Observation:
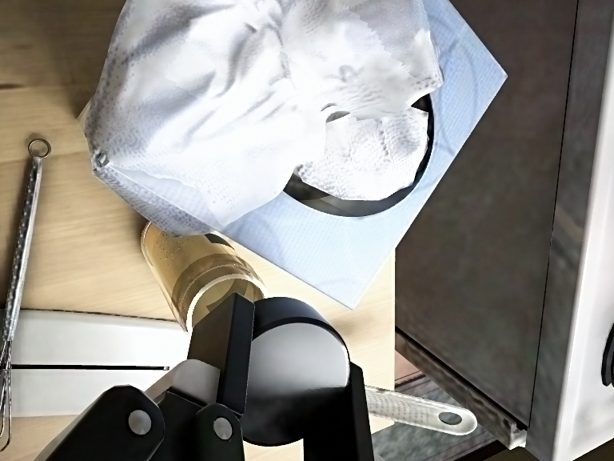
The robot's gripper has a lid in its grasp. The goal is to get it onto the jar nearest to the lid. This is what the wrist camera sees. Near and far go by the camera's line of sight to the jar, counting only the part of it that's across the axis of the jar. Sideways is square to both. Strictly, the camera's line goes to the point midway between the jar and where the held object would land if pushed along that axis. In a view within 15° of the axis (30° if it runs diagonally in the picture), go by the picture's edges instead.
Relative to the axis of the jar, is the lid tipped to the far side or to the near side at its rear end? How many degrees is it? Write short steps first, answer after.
Leading end at [270, 358]
10 mm back along its center line: [281, 374]
If it were straight, that would be at [283, 375]
The difference has a component of 2.0 px to the near side
At about 2.61 px/mm, that's 2.0 / 2.61 = 0.8 mm
Its rear end leans asin(0.8 / 10) = 5° that way, so its leading end points to the far side
Answer: Near side, 5 degrees
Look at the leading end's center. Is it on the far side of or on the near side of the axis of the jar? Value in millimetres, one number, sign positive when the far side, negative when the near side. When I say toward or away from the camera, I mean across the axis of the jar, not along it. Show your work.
Leading end at [270, 358], jar at [230, 315]
Gap along the axis ≈ 52.3 mm
Pushed straight on, it lands at [221, 293]
Its miss has a component of 23.0 px to the near side
Scale that way ≈ 2.11 px/mm
Offset = 23.0 / 2.11 = 10.9 mm
Answer: -10.9
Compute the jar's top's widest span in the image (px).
90 px
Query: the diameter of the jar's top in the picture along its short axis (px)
74 px
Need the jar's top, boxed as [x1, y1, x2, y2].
[187, 274, 270, 354]
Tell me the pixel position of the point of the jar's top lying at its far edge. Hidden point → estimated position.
[251, 344]
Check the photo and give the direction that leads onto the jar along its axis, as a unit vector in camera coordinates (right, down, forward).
[-0.44, -0.29, 0.85]
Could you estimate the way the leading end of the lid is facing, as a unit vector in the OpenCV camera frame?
[-0.39, -0.24, 0.89]
